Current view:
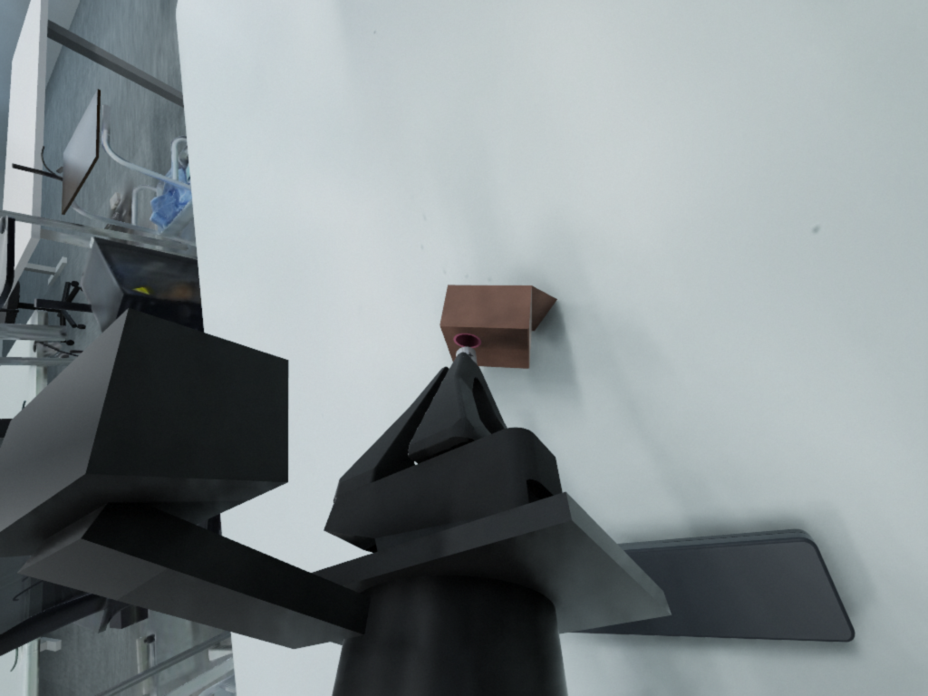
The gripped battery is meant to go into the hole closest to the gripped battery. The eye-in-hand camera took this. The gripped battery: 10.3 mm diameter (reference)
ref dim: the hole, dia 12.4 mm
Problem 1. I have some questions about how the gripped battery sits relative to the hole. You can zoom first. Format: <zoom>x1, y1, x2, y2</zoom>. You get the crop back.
<zoom>420, 290, 520, 390</zoom>
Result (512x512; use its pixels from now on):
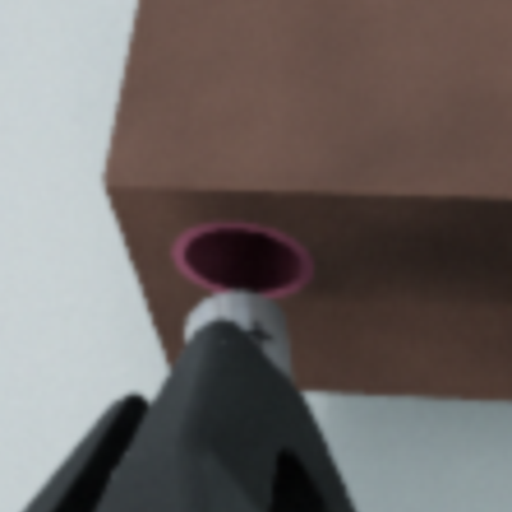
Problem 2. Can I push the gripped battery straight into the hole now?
No. Swing the gripped battery's back end 10° left and 14° away from the camera, pivoting on its leading end. Then push it straight in.
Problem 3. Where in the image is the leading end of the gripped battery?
(235, 317)
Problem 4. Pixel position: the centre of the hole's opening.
(243, 261)
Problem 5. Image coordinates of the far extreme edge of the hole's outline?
(238, 291)
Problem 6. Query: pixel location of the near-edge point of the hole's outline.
(247, 230)
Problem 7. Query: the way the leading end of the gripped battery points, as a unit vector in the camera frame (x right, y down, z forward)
[-0.07, -0.73, 0.68]
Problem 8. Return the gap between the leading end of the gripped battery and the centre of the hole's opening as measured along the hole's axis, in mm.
6.9 mm
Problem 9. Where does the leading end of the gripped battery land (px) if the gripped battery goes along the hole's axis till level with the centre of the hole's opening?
(244, 260)
